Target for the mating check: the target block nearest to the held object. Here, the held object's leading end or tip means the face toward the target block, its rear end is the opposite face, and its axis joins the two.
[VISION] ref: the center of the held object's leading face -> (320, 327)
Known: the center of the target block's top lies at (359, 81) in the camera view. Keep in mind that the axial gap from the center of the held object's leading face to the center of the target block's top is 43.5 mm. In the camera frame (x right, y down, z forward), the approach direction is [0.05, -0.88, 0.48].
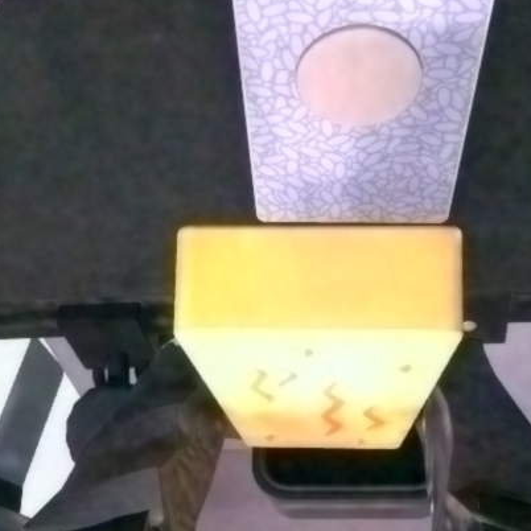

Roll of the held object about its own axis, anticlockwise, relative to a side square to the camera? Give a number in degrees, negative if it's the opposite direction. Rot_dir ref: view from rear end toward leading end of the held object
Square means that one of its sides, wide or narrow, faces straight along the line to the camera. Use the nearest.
+1
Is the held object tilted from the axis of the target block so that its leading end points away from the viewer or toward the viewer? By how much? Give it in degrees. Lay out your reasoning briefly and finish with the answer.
If it were straight, the held object would be seen about 58° from end-on
It's seen about 75° from end-on
Its rear end leans 75 - 58 = 17° away from the viewer, so its leading end points toward the viewer
=> toward, 17°
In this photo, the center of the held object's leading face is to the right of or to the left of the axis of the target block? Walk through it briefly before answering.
Leading end at (320, 327), target block at (359, 81)
Gap along the axis ≈ 43.5 mm
Pushed straight on, it lands at (326, 81)
Its miss has a component of 32.8 px to the left
Scale that way ≈ 6.71 px/mm
Offset = 32.8 / 6.71 = 4.9 mm
=> left
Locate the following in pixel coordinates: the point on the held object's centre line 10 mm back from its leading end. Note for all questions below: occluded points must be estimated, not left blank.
(319, 405)
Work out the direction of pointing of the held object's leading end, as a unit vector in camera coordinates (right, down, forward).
[0.02, -0.98, 0.19]
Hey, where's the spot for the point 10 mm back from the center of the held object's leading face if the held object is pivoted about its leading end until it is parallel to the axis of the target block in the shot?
(319, 397)
